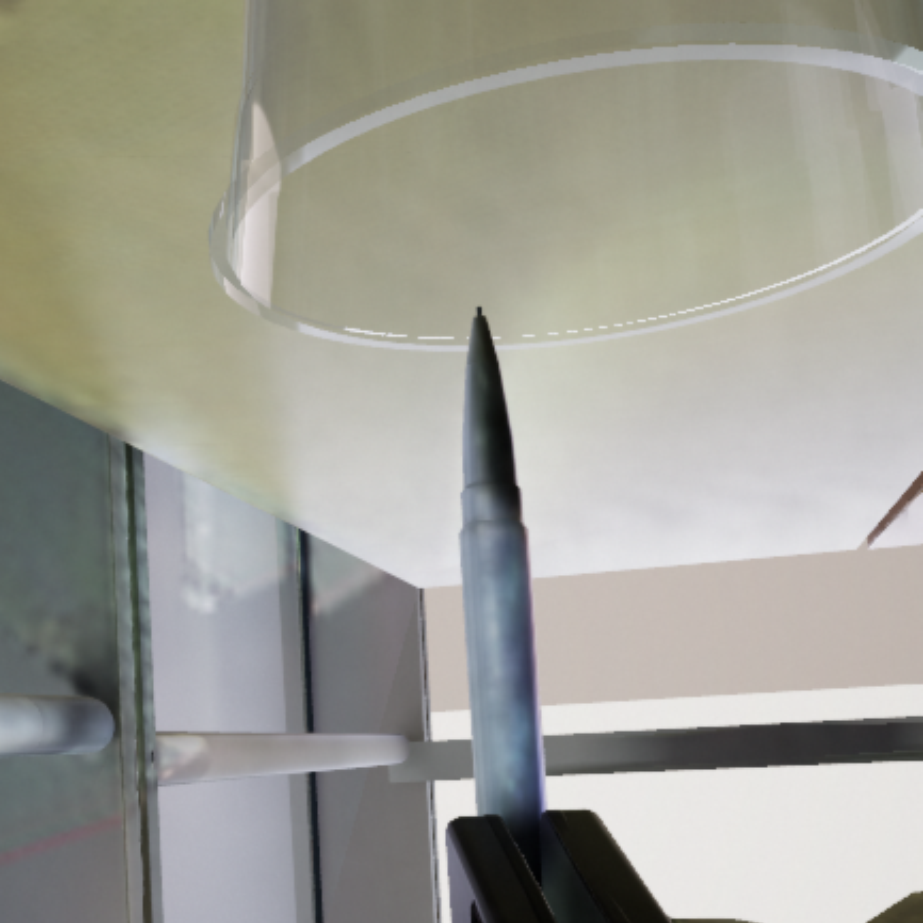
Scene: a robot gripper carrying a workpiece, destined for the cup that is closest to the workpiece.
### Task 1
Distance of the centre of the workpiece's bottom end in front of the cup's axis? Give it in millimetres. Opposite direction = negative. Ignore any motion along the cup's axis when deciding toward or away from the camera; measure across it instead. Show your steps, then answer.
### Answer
Leading end at [478, 307], cup at [573, 239]
Gap along the axis ≈ 4.2 mm
Pushed straight in, it lands at [476, 276]
Its miss has a component of 24.5 px away from the viewer
Scale that way ≈ 2.74 px/mm
Offset = 24.5 / 2.74 = 8.9 mm
Answer: -8.9
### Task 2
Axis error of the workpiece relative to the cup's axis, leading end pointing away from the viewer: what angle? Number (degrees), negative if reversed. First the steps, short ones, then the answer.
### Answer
If it were straight, the workpiece would be seen about 72° from end-on
It's seen about 69° from end-on
Its tail end leans 72 - 69 = 3° toward the viewer, so its leading end points away from the viewer
Answer: +3
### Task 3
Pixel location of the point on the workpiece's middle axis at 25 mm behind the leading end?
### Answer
[490, 491]
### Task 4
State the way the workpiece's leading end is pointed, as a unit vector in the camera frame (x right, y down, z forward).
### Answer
[-0.04, -0.99, 0.10]
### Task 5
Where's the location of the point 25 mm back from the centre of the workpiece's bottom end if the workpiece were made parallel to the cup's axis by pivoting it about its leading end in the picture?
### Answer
[490, 492]
